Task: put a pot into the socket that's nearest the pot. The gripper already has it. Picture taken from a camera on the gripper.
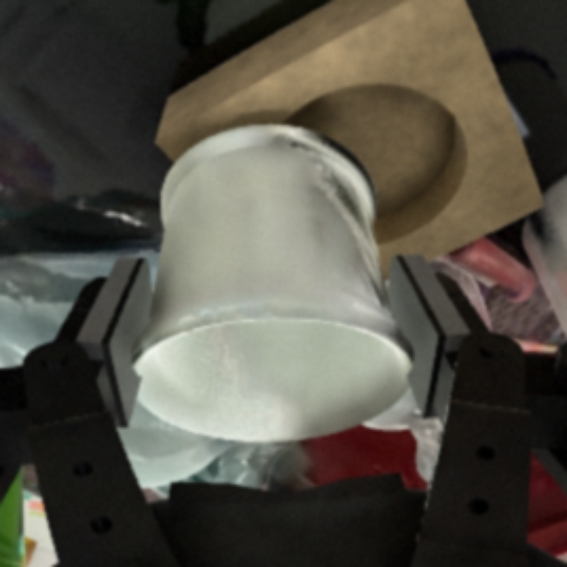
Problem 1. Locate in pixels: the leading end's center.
(268, 208)
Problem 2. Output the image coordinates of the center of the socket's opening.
(365, 175)
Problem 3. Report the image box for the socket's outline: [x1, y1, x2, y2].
[259, 84, 466, 247]
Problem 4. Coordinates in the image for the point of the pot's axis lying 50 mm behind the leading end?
(271, 353)
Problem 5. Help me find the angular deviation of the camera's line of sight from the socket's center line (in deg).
40 degrees
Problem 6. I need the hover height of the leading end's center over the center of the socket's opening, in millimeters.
7.1 mm
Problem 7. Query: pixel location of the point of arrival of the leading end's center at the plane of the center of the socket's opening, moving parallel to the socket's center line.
(268, 192)
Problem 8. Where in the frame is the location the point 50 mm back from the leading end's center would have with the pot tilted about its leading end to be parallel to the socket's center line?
(272, 349)
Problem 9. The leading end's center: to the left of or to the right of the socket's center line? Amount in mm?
Left, 30.7 mm
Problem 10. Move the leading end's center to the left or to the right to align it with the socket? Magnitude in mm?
Right, 30.7 mm
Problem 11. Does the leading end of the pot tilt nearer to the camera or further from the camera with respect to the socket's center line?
Nearer
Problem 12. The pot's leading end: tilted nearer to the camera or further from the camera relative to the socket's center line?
Nearer
